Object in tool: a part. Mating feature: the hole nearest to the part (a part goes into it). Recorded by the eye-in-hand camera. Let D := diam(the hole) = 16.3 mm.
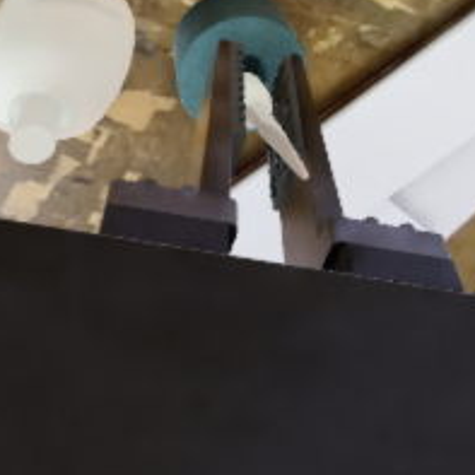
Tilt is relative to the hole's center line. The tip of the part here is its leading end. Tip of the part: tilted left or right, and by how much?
Left by 5.4°
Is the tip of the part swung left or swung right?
It's swung left.
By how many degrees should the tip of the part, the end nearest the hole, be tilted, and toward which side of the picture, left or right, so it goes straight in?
5.4° to the right
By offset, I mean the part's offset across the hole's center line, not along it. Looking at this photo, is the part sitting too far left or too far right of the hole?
It's sitting too far left.
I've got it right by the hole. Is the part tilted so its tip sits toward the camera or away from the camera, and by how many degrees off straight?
Tip away from the camera, 19.5°
